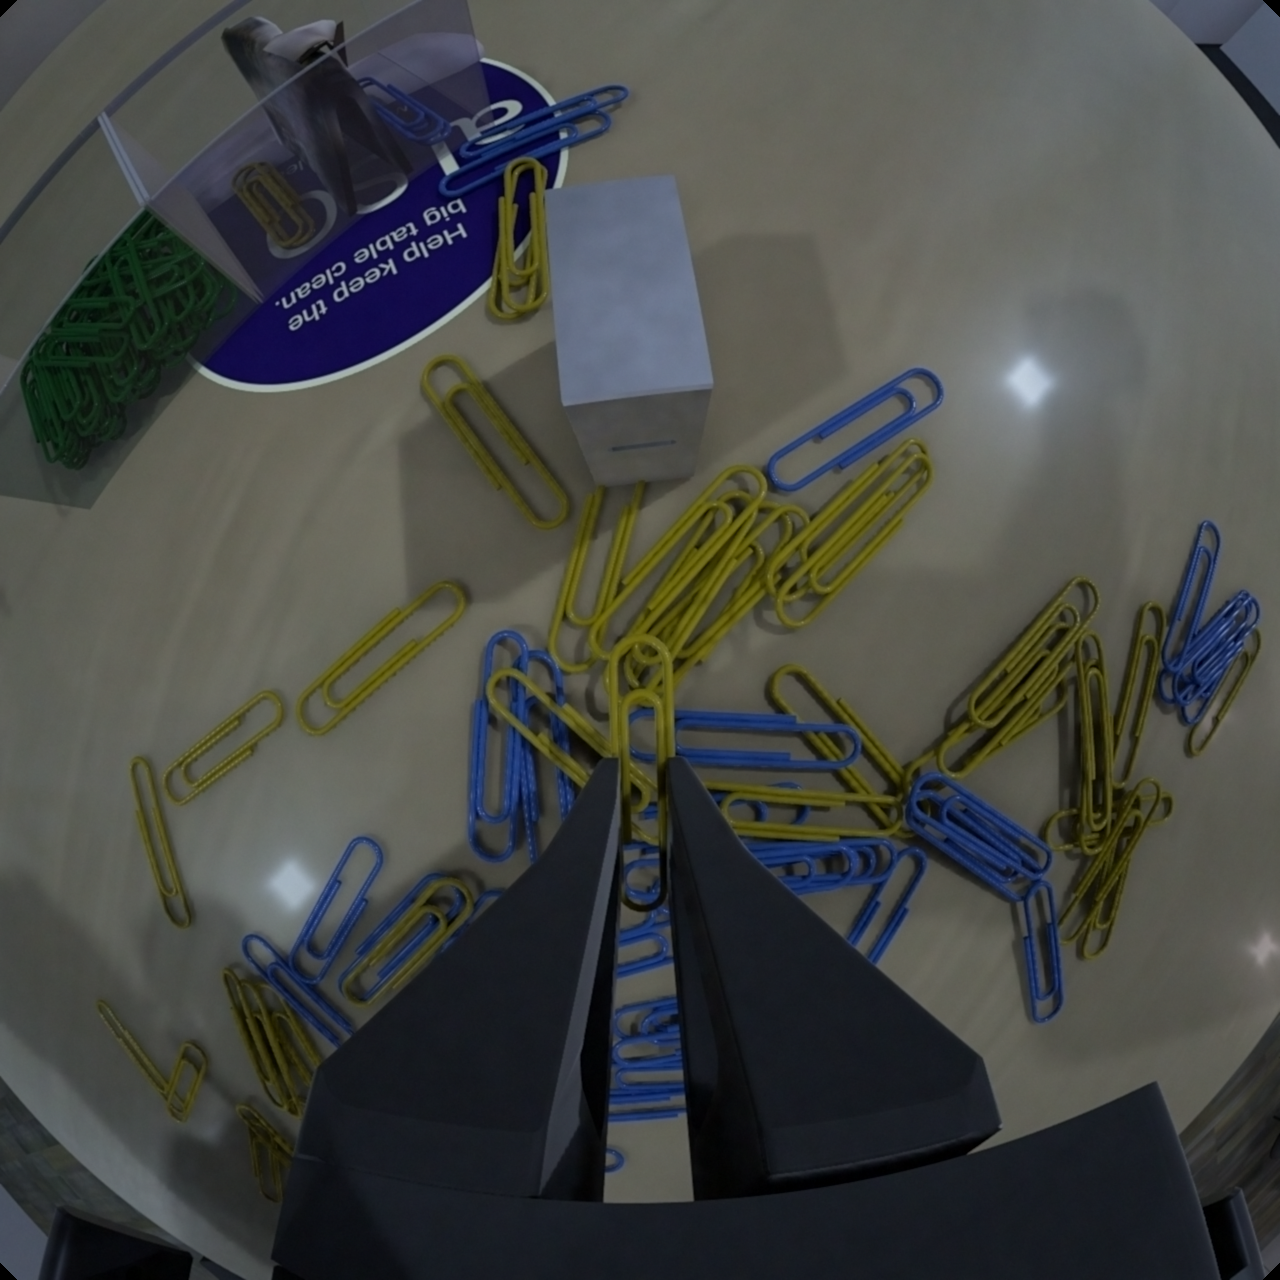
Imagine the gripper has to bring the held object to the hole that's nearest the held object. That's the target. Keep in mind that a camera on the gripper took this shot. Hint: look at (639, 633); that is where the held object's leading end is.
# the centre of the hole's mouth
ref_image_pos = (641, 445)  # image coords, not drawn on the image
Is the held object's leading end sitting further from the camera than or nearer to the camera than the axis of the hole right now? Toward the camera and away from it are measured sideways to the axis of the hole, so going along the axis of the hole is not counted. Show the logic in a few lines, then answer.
Leading end at (639, 633), hole at (641, 445)
Gap along the axis ≈ 31.5 mm
Pushed straight in, it lands at (618, 455)
Its miss has a component of 6.7 px further from the camera
Scale that way ≈ 1.73 px/mm
Offset = 6.7 / 1.73 = 3.9 mm
Final answer: Further
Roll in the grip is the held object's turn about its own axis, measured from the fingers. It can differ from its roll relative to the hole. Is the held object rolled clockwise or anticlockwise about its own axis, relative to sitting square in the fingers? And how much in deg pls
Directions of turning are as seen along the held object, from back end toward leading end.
Anticlockwise, 5 deg
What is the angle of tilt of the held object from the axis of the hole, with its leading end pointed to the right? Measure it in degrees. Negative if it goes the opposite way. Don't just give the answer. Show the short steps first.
Leading end at (639, 633)
50 mm back along its center line: (647, 910)
If it were straight, that would be at (671, 907)
The difference has a component of 23.9 px to the left
At about 5.51 px/mm, that's 23.9 / 5.51 = 4.3 mm
Its back end leans asin(4.3 / 50) = 5° that way, so its leading end points to the right
Final answer: 5
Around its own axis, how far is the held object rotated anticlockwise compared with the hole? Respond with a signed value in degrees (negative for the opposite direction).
3
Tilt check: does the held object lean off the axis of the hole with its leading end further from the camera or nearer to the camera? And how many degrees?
Further, 1 deg
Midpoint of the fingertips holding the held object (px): (643, 782)
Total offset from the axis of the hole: 5.8 mm
